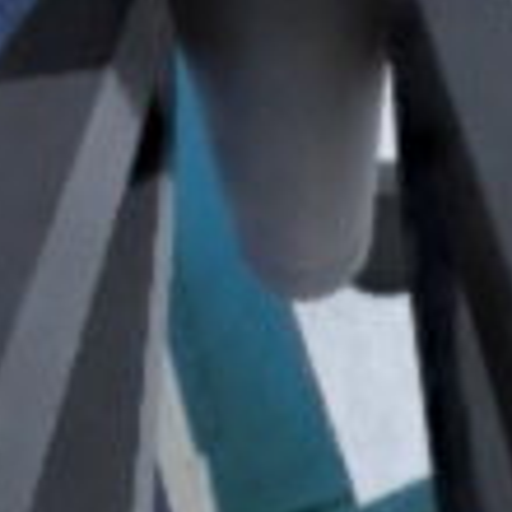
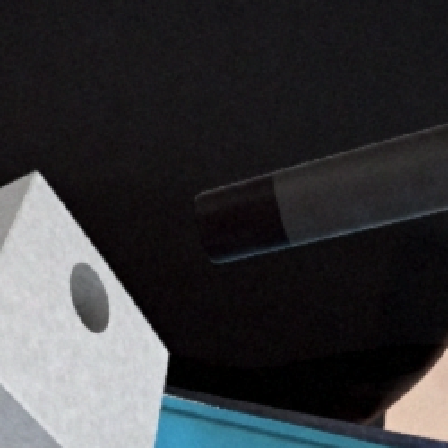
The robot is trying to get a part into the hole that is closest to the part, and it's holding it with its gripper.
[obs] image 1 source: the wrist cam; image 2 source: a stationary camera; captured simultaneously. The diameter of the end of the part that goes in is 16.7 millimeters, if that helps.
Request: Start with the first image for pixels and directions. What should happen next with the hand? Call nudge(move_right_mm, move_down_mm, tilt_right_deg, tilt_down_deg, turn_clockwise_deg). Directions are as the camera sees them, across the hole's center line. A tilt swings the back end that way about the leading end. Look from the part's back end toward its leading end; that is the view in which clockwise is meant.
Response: nudge(10.6, -4.0, 0, 4, 0)
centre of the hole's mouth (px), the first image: (382, 226)
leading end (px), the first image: (302, 227)
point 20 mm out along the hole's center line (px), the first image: (386, 203)
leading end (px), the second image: (205, 229)
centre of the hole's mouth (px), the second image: (90, 297)
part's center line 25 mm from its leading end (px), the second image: (308, 202)
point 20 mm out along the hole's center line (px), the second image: (164, 274)
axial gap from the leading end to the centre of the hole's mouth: 29.9 mm
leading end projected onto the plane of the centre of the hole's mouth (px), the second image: (98, 266)
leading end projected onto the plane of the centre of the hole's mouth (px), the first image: (307, 258)
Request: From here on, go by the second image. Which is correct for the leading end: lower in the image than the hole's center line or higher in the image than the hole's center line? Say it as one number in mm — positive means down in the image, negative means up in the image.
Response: -6.8
